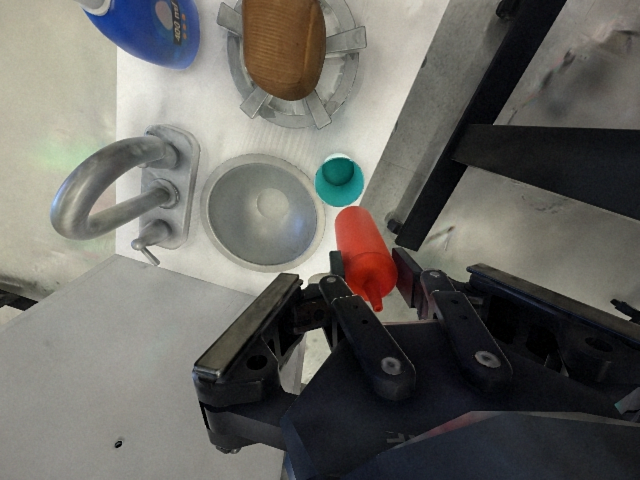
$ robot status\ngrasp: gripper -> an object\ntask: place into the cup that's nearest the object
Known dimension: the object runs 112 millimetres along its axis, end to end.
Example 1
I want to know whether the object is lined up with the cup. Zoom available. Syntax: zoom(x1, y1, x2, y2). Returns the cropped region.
zoom(190, 120, 440, 370)
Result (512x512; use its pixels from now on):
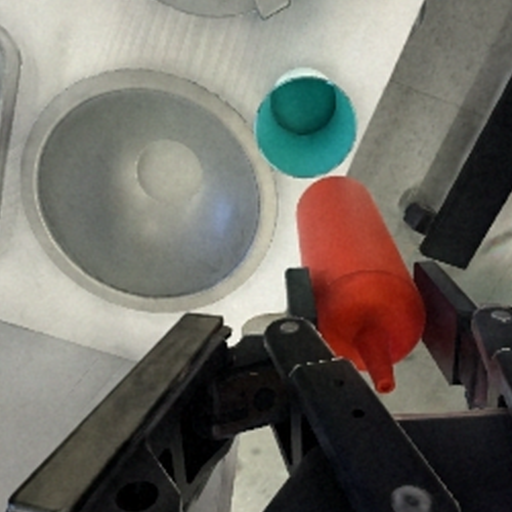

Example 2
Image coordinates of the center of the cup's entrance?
[305, 129]

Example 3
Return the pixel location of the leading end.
[334, 211]

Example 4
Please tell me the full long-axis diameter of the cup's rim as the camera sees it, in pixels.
100

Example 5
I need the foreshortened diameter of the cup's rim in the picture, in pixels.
97

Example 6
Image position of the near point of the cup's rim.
[297, 78]

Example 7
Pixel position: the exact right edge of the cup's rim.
[355, 120]

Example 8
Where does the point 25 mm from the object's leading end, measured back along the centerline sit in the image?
[341, 236]

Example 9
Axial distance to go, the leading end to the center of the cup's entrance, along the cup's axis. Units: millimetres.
Can't tell exactly from nearly end-on: about 11 to 38 mm. A side view would help.

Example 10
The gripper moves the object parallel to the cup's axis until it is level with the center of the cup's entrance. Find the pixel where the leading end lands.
[329, 185]

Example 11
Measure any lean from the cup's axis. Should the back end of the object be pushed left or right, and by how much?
Left, 2°

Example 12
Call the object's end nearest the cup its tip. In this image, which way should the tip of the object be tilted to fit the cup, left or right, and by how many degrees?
Right, 2 degrees

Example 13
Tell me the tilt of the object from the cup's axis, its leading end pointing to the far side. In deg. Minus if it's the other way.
-1

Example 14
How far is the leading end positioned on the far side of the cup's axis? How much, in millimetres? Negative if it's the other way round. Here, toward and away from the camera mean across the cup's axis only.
29.7

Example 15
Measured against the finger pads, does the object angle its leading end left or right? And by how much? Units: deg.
1° right
